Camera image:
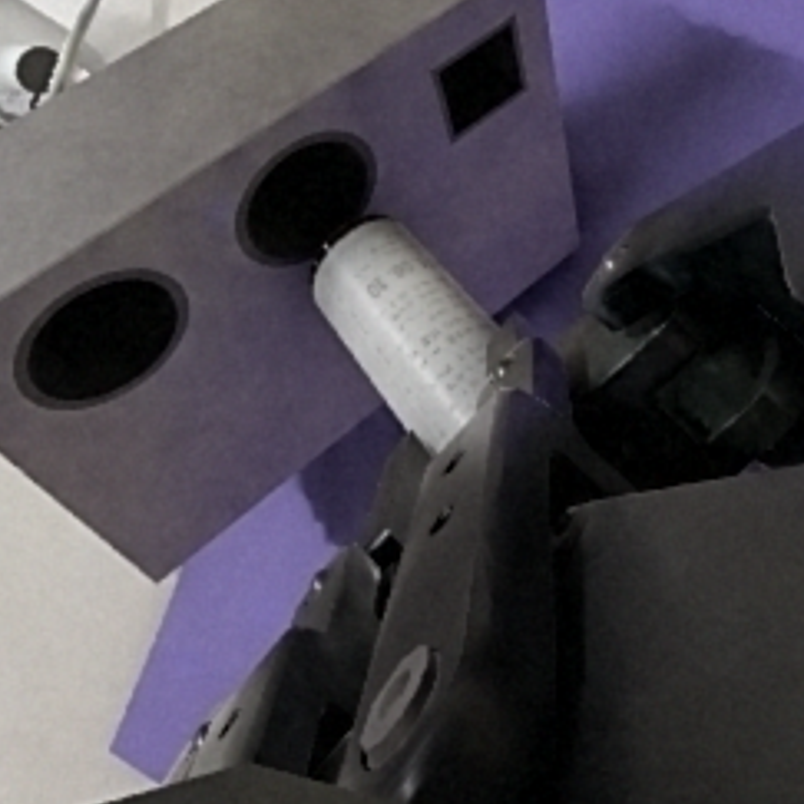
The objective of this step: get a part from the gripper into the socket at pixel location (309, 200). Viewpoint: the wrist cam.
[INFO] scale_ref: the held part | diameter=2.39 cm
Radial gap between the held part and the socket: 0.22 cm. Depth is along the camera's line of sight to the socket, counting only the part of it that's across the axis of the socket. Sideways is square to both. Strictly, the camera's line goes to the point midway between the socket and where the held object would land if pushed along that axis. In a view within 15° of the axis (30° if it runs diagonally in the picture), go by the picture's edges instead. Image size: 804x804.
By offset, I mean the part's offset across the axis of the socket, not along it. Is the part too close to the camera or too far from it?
Too far
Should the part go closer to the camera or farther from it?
Closer
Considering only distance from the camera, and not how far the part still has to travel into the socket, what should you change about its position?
Move it closer to the camera
